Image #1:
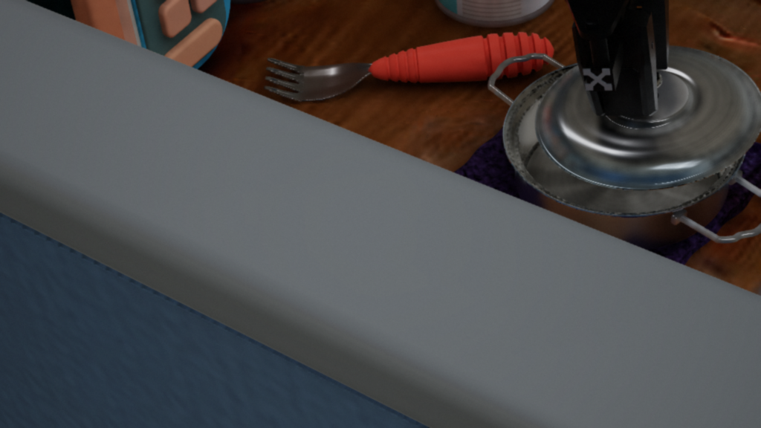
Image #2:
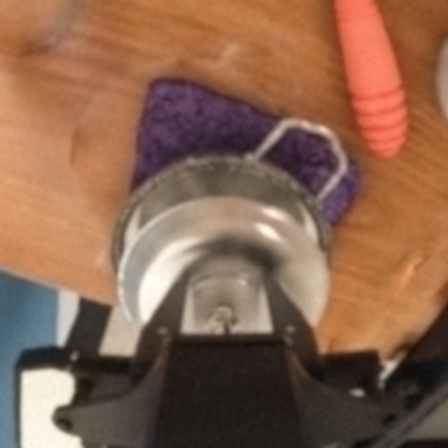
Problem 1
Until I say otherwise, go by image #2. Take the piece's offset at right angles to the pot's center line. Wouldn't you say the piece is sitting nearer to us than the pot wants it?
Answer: No

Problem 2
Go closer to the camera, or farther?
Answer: Closer.

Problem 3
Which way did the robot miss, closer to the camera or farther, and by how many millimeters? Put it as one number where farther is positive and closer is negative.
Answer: +9.5 mm

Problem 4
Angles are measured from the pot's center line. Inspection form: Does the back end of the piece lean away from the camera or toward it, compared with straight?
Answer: The back end leans 6.0° toward the camera.

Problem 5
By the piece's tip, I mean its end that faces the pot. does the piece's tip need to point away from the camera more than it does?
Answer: no

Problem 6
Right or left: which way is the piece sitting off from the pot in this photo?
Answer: right

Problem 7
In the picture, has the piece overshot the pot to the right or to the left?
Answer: It has overshot to the right.
